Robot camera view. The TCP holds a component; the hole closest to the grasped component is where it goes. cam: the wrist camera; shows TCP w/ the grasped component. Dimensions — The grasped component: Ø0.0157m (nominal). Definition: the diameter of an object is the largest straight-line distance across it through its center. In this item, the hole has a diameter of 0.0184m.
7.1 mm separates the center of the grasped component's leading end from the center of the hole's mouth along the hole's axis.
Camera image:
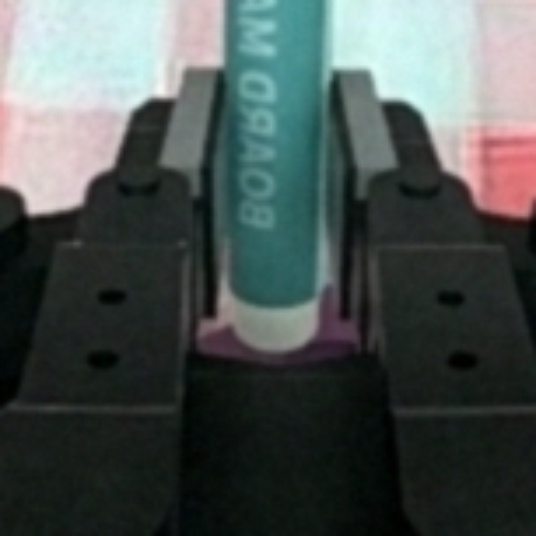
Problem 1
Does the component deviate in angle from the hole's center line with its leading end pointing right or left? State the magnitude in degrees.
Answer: 0°
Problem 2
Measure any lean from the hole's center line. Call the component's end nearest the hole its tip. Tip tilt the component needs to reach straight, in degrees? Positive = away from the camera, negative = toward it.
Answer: -13°
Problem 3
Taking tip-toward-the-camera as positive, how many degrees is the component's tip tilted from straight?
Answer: -13 degrees
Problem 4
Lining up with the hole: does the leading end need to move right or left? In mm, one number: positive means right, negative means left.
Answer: 10.1
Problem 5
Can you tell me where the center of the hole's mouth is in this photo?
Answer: (334, 361)
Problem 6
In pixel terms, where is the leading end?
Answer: (275, 329)
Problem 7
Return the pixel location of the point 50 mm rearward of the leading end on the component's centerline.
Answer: (278, 50)
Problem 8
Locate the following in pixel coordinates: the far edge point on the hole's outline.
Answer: (333, 340)
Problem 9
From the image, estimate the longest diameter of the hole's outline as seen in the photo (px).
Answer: 108 px
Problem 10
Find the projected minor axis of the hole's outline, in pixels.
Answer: 46 px
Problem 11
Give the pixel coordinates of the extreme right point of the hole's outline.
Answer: (388, 362)
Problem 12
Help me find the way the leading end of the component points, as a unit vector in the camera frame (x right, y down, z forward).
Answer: [-0.03, 0.94, 0.35]
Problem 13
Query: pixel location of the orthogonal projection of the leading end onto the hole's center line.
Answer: (335, 324)
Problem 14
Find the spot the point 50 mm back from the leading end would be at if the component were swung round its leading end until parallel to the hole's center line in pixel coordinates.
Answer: (277, 31)
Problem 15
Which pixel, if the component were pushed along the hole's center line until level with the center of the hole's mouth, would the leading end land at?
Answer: (275, 367)
